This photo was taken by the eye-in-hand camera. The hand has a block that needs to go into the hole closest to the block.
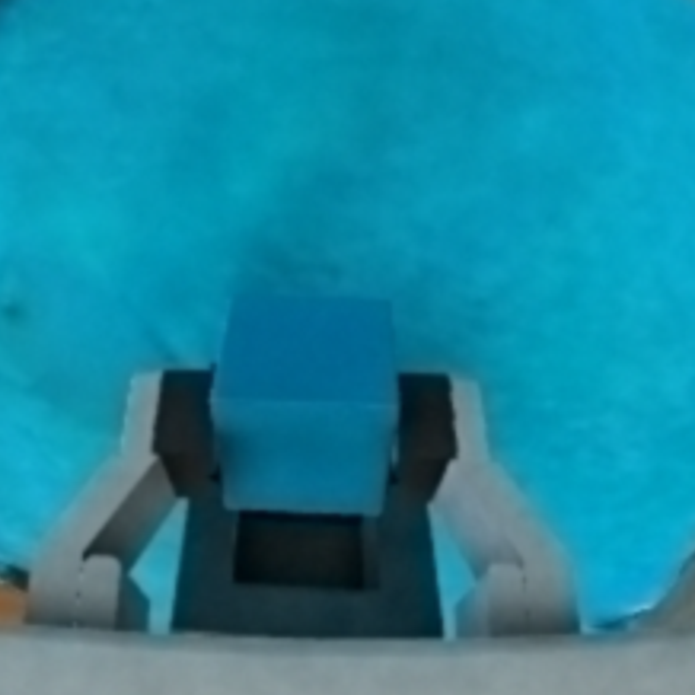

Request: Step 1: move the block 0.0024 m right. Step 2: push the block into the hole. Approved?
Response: No. Tilt the block's rear end 4° right and 4° farther from the camera, pivoting on its leading end. Then make that move, and push it straight in.

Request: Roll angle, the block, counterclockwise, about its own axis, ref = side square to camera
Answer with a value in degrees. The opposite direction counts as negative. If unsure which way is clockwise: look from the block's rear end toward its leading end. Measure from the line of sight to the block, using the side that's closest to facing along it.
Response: -2
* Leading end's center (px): (305, 456)
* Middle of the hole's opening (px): (306, 529)
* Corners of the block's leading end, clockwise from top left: (239, 402), (377, 408), (381, 517), (224, 510)
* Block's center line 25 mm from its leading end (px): (307, 361)
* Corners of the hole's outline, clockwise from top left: (239, 473), (372, 482), (380, 591), (229, 582)
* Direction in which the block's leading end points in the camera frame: [0.01, 0.63, 0.78]
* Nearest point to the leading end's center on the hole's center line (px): (318, 458)
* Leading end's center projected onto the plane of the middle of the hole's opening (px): (295, 527)
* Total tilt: 6°
